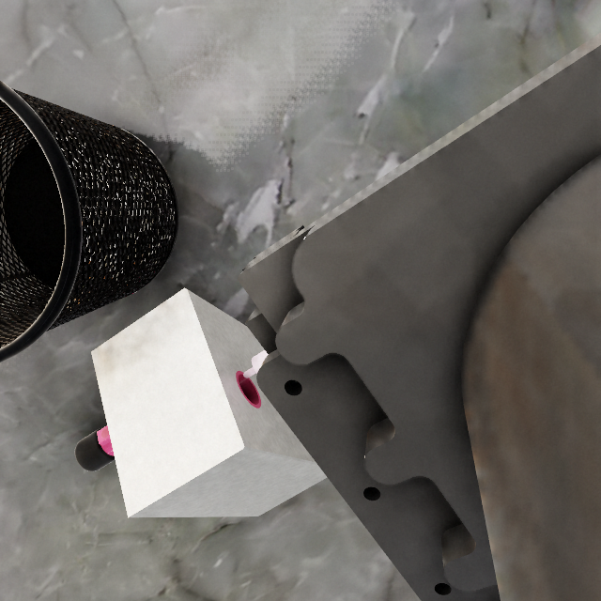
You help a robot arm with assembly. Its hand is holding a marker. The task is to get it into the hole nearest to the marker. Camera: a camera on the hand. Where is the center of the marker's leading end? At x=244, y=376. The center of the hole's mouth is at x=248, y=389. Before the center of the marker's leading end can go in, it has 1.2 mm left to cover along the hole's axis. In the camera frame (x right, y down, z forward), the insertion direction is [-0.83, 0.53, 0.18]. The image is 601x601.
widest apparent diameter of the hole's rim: 35 px
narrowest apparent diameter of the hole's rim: 12 px
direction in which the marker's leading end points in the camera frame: [-0.82, 0.51, 0.27]
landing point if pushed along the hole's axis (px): x=241, y=378
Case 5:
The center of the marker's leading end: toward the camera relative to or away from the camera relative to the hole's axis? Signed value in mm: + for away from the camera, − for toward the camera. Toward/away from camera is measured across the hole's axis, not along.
-0.5
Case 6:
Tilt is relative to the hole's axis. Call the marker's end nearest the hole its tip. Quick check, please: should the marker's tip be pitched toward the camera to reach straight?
Yes
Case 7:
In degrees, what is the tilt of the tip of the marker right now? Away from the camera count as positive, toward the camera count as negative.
+5°
